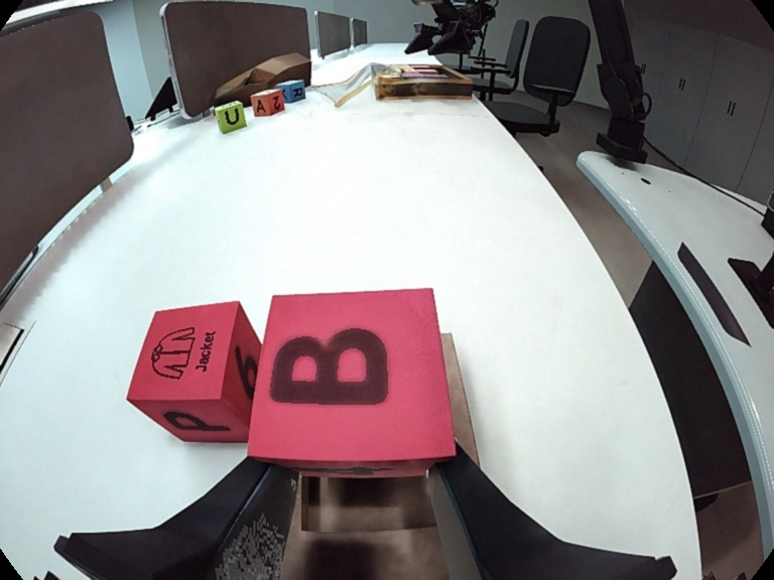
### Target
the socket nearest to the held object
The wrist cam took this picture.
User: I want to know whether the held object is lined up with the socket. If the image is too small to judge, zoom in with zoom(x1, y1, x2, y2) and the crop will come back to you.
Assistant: zoom(200, 200, 580, 580)
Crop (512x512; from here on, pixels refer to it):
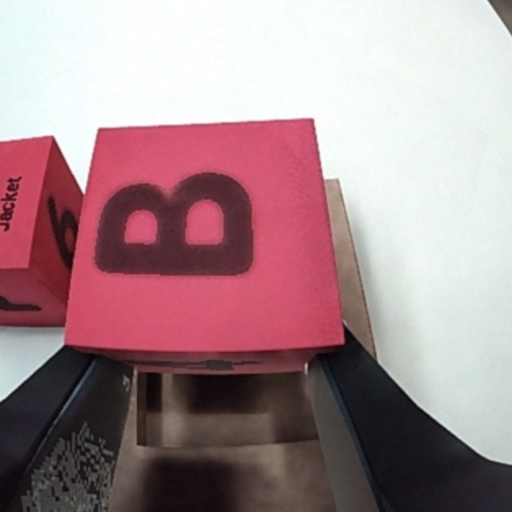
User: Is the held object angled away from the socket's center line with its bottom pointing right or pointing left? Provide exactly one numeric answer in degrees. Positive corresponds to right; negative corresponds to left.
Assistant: 2
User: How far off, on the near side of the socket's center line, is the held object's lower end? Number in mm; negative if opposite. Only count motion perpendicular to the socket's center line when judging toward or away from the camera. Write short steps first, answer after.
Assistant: Bottom at (222, 291), socket at (231, 354)
Gap along the axis ≈ 5.6 mm
Pushed straight in, it lands at (224, 298)
Its miss has a component of 56.8 px to the far side
Scale that way ≈ 3.09 px/mm
Offset = 56.8 / 3.09 = 18.4 mm
Answer: -18.4
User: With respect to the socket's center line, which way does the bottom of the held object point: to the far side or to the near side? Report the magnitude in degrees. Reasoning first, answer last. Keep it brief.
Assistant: Bottom at (222, 291)
50 mm back along its center line: (199, 222)
If it were straight, that would be at (201, 200)
The difference has a component of 21.0 px to the near side
At about 4.21 px/mm, that's 21.0 / 4.21 = 5.0 mm
Its top leans asin(5.0 / 50) = 6° that way, so its bottom points to the far side
Answer: Far side, 6 degrees
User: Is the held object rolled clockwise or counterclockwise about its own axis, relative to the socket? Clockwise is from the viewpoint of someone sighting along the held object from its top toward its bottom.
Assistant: Clockwise
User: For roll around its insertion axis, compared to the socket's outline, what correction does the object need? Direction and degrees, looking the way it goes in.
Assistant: Counterclockwise 2°
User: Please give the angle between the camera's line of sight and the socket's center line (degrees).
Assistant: 14 degrees
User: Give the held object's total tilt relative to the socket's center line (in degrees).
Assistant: 6 degrees
